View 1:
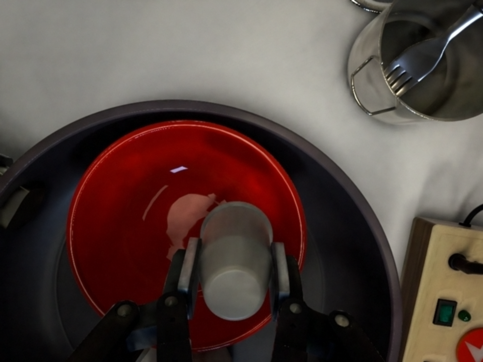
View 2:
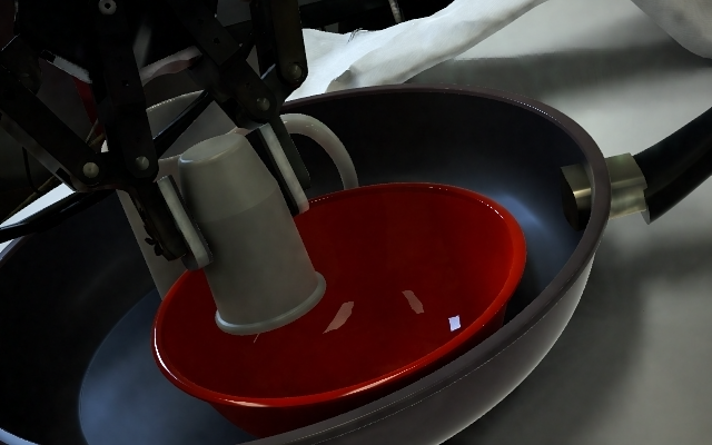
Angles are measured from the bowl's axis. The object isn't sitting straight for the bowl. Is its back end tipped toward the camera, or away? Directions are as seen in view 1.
Away
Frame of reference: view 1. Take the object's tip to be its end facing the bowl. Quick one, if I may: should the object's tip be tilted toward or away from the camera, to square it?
Away
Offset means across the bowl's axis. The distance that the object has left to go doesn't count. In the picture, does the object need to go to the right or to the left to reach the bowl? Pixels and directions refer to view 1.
It needs to go to the left.
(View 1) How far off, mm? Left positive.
-31 mm
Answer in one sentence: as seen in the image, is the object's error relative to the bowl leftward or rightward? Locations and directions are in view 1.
Its error is rightward.
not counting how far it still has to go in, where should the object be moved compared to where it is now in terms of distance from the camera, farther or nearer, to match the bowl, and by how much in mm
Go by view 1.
farther, 15 mm
